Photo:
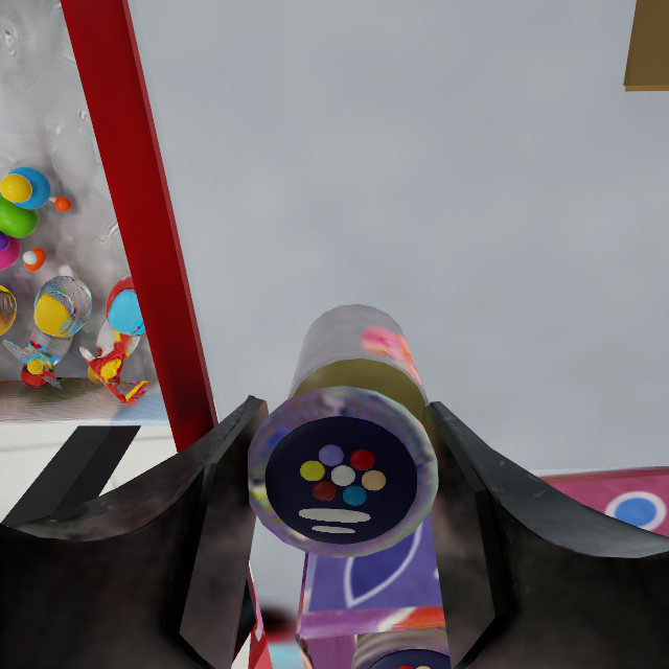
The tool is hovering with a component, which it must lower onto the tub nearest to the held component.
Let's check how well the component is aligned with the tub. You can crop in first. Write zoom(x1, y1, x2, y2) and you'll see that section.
zoom(210, 290, 480, 560)
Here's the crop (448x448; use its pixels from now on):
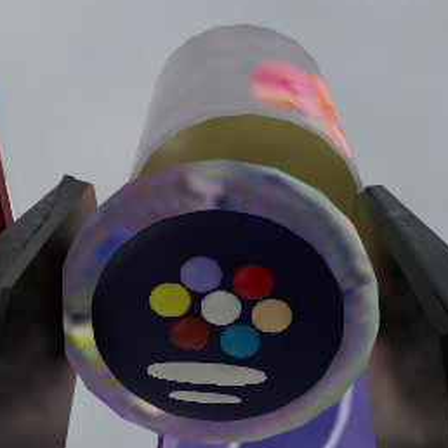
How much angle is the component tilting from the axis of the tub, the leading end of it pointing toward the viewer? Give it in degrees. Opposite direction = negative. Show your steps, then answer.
If it were straight, the component would be seen about 40° from end-on
It's seen about 36° from end-on
Its back end leans 40 - 36 = 4° toward the viewer, so its leading end points away from the viewer
Answer: -4
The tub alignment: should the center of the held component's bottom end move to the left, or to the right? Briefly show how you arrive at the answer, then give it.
Leading end at (217, 299), tub at (244, 216)
Gap along the axis ≈ 25.0 mm
Pushed straight on, it lands at (218, 206)
Its miss has a component of 25.9 px to the left
Scale that way ≈ 5.55 px/mm
Offset = 25.9 / 5.55 = 4.7 mm
Answer: right
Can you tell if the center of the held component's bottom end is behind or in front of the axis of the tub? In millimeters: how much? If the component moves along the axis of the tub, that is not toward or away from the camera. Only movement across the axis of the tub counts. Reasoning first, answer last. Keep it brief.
Leading end at (217, 299), tub at (244, 216)
Gap along the axis ≈ 25.0 mm
Pushed straight on, it lands at (218, 206)
Its miss has a component of 9.6 px toward the viewer
Scale that way ≈ 4.62 px/mm
Offset = 9.6 / 4.62 = 2.1 mm
Answer: 2.1 mm in front
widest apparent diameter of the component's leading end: 311 px
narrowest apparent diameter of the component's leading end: 259 px
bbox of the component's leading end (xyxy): [62, 159, 373, 421]
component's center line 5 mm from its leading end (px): (217, 319)
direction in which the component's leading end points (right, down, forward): [0.02, -0.36, 0.93]
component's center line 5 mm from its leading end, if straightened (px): (217, 321)
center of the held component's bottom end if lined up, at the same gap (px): (248, 309)
